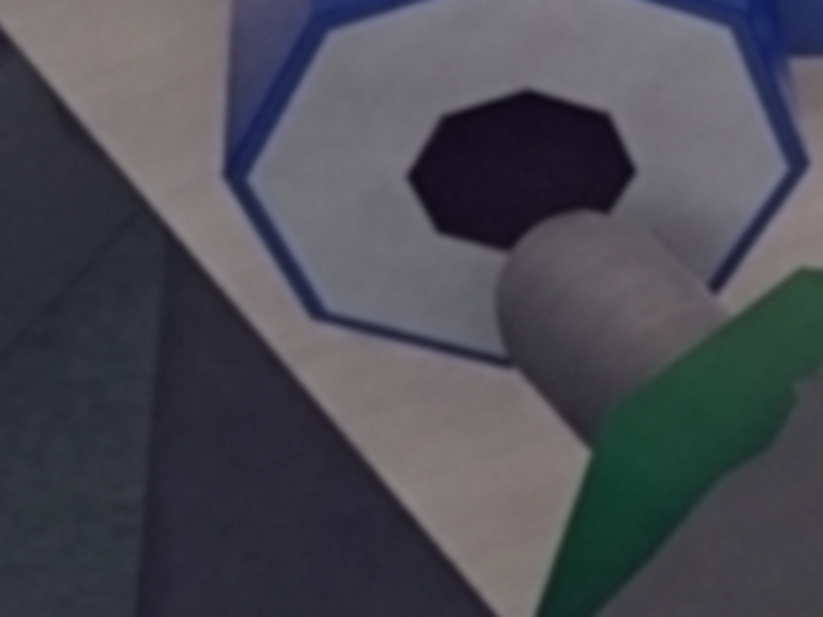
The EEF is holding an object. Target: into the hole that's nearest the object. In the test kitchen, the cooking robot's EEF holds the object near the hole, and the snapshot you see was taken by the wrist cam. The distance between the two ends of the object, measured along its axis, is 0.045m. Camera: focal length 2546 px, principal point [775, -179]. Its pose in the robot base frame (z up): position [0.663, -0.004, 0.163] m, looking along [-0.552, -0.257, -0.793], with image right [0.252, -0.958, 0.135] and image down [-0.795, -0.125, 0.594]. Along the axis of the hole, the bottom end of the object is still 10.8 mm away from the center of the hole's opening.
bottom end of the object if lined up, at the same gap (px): [531, 294]
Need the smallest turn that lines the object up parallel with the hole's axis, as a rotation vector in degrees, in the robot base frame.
[-20, -18, 0]
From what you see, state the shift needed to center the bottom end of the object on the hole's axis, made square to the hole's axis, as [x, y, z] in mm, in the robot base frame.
[-1.5, 1.7, 0.0]
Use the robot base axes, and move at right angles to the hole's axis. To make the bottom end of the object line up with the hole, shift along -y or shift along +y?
+y
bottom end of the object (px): [562, 279]
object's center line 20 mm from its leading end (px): [722, 444]
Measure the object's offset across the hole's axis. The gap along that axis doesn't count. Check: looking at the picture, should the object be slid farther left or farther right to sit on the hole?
Farther left
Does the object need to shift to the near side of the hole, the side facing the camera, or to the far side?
far
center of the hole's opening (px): [521, 173]
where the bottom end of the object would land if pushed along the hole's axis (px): [550, 159]
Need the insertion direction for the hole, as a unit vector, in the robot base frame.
[0.00, 0.00, -1.00]
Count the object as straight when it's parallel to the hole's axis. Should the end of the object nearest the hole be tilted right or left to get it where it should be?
right
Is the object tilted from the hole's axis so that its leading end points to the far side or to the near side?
far side
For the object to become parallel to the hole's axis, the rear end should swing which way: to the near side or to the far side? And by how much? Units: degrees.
far side, 13.4°
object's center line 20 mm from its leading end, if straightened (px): [586, 540]
